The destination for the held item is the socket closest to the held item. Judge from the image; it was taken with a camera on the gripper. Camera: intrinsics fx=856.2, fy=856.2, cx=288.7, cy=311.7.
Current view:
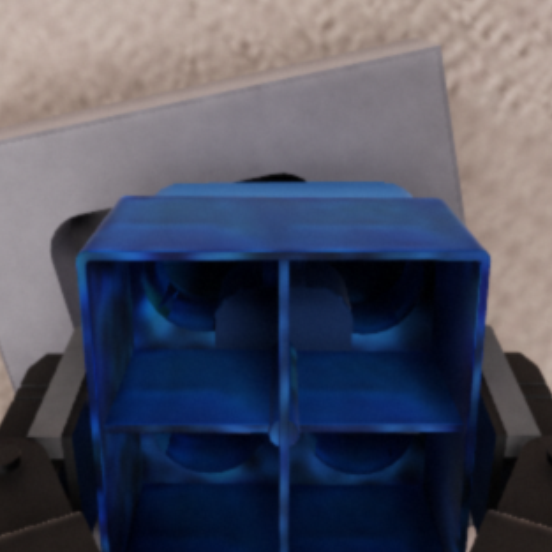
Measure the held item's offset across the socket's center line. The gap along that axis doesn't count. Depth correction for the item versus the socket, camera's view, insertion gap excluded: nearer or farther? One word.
farther

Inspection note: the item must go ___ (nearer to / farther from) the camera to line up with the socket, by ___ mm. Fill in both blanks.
Farther from, 4.7 mm

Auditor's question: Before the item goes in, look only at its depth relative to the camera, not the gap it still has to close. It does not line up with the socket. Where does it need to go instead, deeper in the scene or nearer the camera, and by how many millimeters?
Deeper in the scene, 4.7 mm

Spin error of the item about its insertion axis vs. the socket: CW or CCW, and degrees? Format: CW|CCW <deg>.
CW 11.8

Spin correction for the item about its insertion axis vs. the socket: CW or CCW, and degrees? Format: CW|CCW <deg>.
CCW 11.8

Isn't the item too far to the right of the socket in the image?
Yes

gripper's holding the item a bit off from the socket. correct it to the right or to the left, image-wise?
to the left

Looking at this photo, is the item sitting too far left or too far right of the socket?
It's sitting too far right.
